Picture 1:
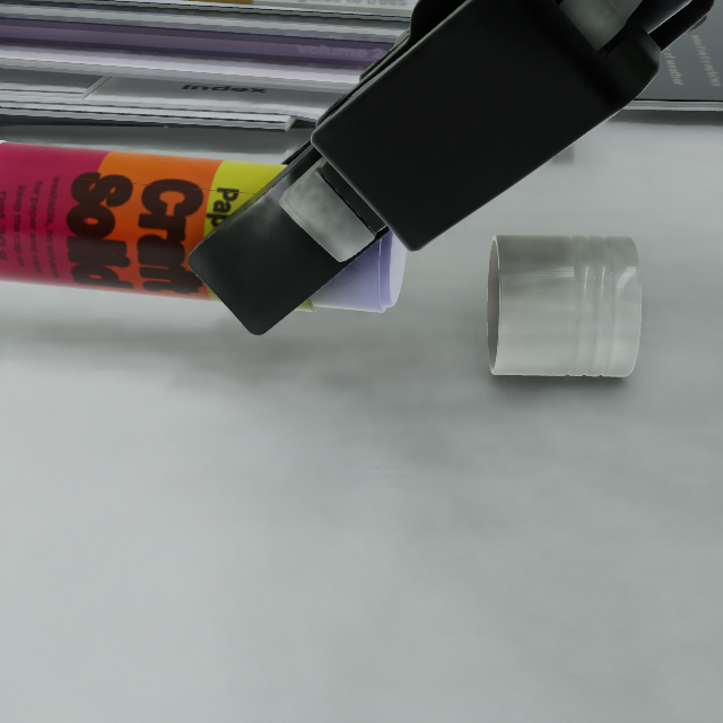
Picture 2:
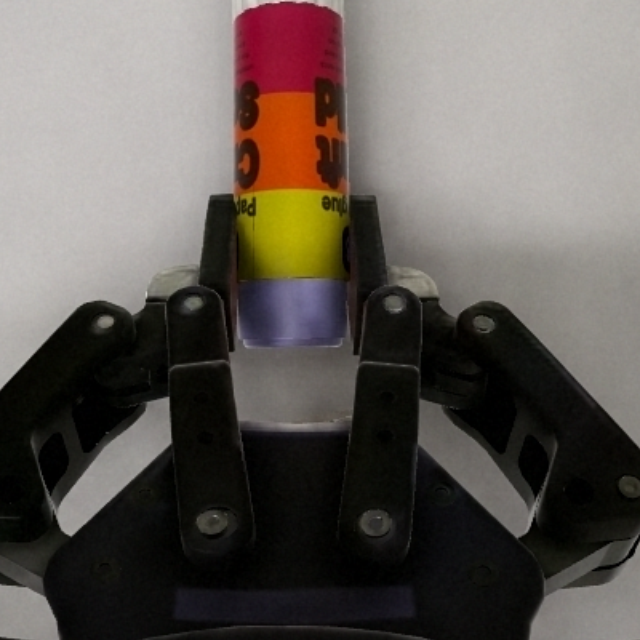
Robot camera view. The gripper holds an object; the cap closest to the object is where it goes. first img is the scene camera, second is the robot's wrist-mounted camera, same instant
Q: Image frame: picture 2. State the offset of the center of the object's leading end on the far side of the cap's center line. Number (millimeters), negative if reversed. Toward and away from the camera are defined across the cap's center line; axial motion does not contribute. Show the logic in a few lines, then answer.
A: Picture 2: leading end at [293, 347], cap at [322, 418]
Picture 1: leading end at [399, 247], cap at [493, 304]
Let g be the gap along the axis, d the offset away from picture 2's camera, and s the offset to the right in picture 2
s ≈ -3.7 mm
In picture 2 it looks 18.8 mm out along the axis: 1.0 g + 0.07 d = 18.8
In picture 1 it looks -11.4 mm across the axis (down is positive): 0.93 d - 0.37 s = -11.4
Solving: g = 19.8 mm, d = -13.7 mm
Answer: -13.7
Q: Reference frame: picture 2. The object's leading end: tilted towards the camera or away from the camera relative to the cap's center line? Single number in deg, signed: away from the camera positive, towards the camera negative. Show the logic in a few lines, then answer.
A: If it were straight, the object would be seen about 91° from end-on
It's seen about 90° from end-on
Its rear end leans 91 - 90 = 1° towards the camera, so its leading end points away from the camera
Answer: +1
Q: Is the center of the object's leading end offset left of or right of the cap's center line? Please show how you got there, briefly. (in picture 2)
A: Leading end at [293, 347], cap at [322, 418]
Gap along the axis ≈ 19.8 mm
Pushed straight in, it lands at [309, 425]
Its miss has a component of 14.6 px left
Scale that way ≈ 3.92 px/mm
Offset = 14.6 / 3.92 = 3.7 mm
Answer: Left
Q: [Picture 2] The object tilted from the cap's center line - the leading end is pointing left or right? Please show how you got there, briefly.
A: Leading end at [293, 347]
50 mm back along its center line: [290, 149]
If it were straight, that would be at [254, 153]
The difference has a component of 36.6 px right
At about 3.92 px/mm, that's 36.6 / 3.92 = 9.3 mm
Its rear end leans asin(9.3 / 50) = 11° that way, so its leading end points left
Answer: Left
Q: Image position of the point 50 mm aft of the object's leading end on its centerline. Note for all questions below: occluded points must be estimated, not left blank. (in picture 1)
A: [160, 225]
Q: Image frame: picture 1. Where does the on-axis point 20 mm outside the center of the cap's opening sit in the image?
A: [396, 304]
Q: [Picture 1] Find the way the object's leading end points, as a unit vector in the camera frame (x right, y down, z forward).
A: [0.98, 0.10, -0.15]
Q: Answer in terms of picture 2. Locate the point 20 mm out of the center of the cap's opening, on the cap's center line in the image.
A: [307, 344]
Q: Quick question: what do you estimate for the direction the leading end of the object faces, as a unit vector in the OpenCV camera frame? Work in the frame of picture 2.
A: [0.01, 0.99, -0.12]
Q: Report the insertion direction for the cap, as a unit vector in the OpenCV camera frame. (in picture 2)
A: [0.20, 0.97, -0.14]
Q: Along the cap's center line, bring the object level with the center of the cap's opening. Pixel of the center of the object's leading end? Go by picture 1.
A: [497, 248]
